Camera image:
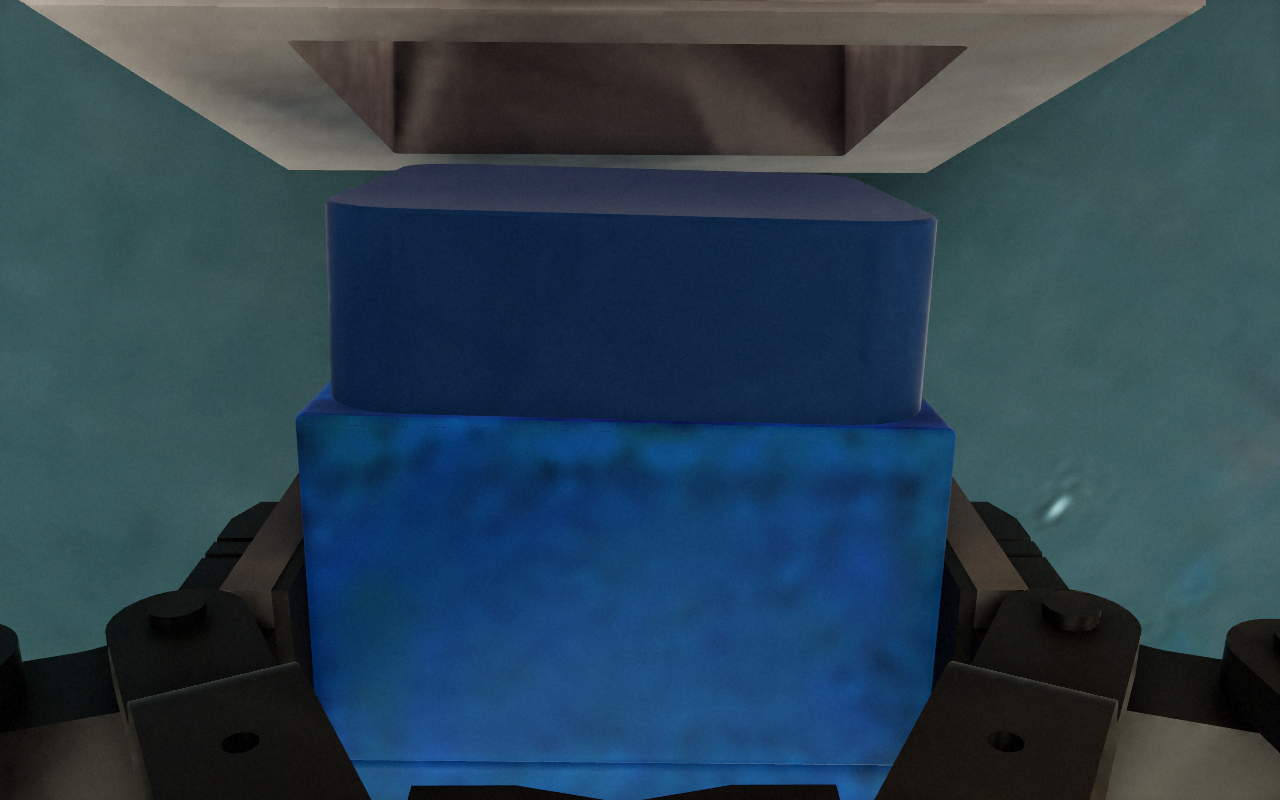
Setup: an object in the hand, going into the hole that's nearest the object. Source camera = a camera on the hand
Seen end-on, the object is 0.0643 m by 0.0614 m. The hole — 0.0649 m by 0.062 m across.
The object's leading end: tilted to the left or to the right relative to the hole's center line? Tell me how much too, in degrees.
Right, 1°

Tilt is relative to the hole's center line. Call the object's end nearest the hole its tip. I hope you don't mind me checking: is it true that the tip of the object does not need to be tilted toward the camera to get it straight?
Yes

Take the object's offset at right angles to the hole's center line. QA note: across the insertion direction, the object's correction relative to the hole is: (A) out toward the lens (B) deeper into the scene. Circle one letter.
B

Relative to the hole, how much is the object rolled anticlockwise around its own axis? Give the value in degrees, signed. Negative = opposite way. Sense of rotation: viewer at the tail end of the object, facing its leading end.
1
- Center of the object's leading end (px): (631,184)
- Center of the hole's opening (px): (624,110)
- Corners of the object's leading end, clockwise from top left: (304,206), (411,162), (848,169), (958,216)
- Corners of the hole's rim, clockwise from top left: (285,40), (970,45), (843,156), (394,153)
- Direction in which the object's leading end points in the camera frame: [0.02, -0.97, -0.25]
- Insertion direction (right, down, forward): [0.00, -1.00, -0.03]
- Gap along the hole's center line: 9.4 mm
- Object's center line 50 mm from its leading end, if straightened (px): (631,612)
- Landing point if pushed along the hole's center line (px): (631,102)
